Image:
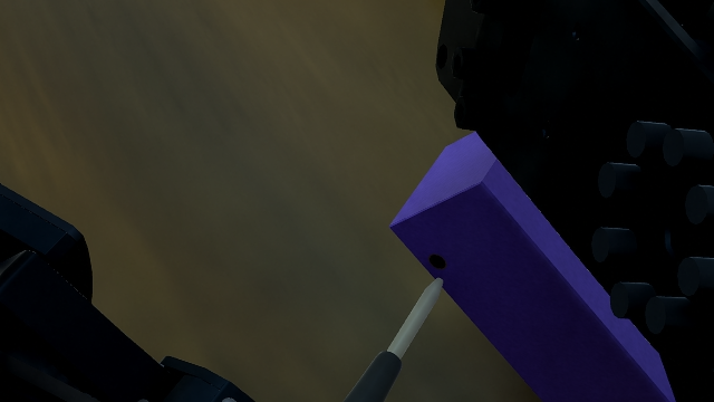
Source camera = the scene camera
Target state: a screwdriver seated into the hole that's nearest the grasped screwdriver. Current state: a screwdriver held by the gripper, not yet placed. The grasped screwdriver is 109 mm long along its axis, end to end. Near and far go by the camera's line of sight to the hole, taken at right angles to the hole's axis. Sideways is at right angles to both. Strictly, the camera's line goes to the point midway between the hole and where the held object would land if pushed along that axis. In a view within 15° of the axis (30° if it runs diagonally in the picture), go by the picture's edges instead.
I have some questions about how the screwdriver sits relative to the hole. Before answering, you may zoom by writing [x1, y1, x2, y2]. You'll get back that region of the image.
[370, 230, 490, 350]
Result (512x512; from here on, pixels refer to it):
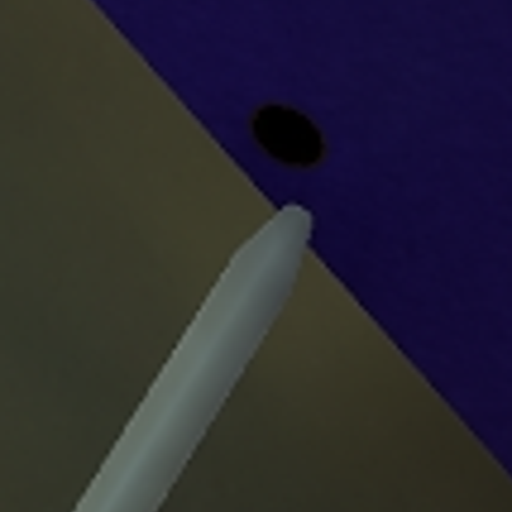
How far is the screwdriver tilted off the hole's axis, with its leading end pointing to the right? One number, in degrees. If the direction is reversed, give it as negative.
-1
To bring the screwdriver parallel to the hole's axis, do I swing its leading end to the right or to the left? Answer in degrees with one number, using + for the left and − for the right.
-1
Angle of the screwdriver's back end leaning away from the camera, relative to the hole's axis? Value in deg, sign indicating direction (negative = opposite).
2
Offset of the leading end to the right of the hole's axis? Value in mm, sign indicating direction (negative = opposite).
3.8
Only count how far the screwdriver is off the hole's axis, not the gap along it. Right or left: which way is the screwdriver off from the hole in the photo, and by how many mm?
Right, 3.8 mm
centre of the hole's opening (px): [288, 136]
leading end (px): [297, 216]
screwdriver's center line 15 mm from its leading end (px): [209, 359]
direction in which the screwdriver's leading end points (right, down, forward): [0.45, -0.63, 0.63]
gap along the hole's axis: 5.8 mm
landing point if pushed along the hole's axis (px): [331, 165]
